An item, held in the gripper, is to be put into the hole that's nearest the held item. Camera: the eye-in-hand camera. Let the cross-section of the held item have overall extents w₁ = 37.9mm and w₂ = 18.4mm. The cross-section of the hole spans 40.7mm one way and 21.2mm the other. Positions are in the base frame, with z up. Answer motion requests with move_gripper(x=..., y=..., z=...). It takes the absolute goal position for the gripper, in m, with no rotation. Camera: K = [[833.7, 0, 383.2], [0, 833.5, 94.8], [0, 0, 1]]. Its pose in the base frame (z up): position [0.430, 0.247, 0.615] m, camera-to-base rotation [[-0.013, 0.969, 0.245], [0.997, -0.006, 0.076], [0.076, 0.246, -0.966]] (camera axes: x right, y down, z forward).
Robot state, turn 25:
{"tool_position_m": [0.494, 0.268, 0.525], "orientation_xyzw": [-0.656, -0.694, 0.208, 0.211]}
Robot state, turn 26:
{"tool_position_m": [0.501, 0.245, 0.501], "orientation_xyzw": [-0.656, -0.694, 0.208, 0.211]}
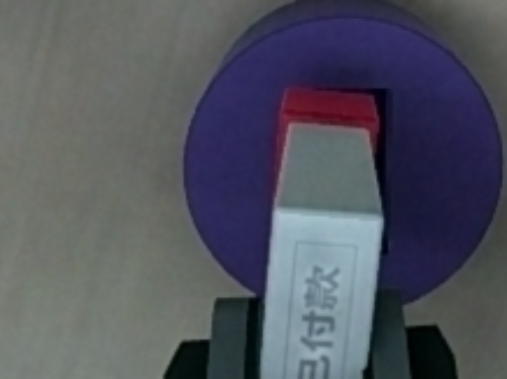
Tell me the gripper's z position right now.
0.501
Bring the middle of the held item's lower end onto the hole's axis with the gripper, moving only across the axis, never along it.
move_gripper(x=0.506, y=0.251, z=0.501)
